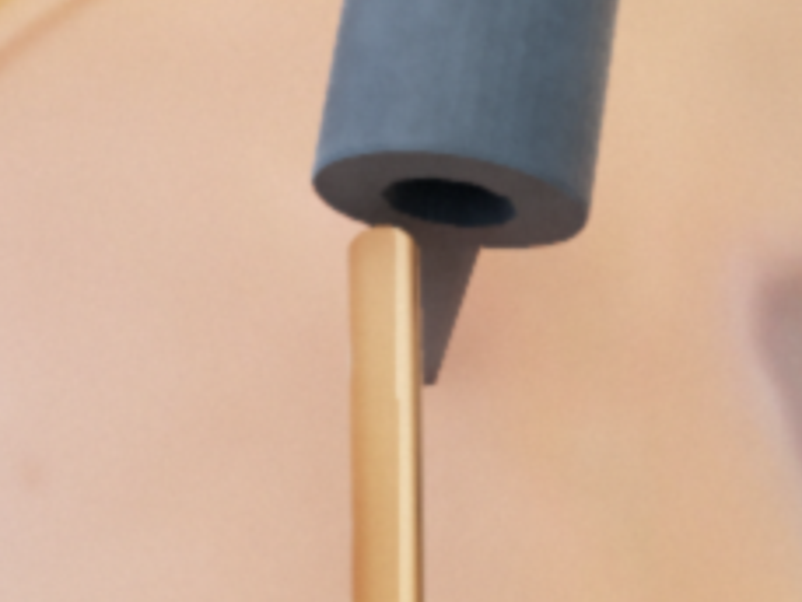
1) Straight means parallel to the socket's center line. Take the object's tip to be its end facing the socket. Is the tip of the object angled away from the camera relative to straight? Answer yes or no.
yes

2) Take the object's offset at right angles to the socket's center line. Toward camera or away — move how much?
6.2 mm toward the camera.

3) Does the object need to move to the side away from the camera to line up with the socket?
No

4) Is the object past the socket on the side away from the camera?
Yes

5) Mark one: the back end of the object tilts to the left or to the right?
right

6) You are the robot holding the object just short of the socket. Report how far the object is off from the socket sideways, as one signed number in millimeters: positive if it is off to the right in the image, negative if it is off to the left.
-4.6 mm

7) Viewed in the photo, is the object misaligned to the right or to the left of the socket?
Left

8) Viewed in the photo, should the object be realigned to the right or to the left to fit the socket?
Right
